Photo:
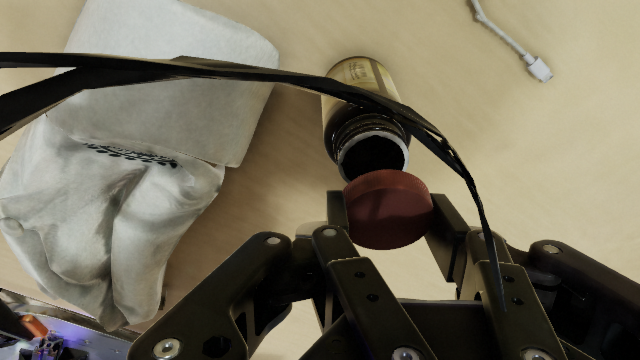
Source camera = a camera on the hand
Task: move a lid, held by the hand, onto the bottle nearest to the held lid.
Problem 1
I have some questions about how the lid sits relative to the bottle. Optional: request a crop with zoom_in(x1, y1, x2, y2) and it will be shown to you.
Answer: zoom_in(300, 80, 490, 270)
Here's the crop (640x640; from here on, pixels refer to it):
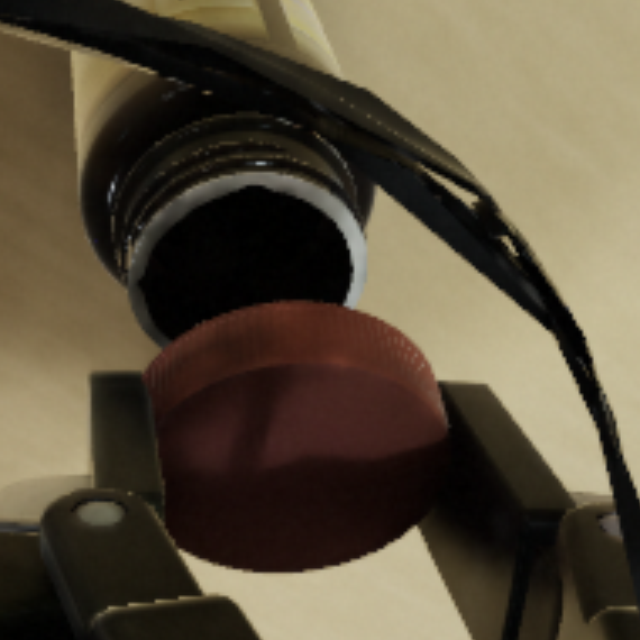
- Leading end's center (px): (281, 416)
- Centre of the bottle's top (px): (247, 279)
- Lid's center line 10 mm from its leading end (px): (290, 473)
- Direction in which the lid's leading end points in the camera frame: [0.02, -0.67, 0.74]
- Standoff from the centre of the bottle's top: 23.0 mm
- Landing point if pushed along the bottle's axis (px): (257, 315)
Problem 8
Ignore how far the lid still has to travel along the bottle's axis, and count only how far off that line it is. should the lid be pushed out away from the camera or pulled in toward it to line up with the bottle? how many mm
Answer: pulled in toward the camera, 6.7 mm
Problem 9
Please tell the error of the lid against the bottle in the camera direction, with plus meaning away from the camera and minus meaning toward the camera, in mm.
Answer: +6.7 mm
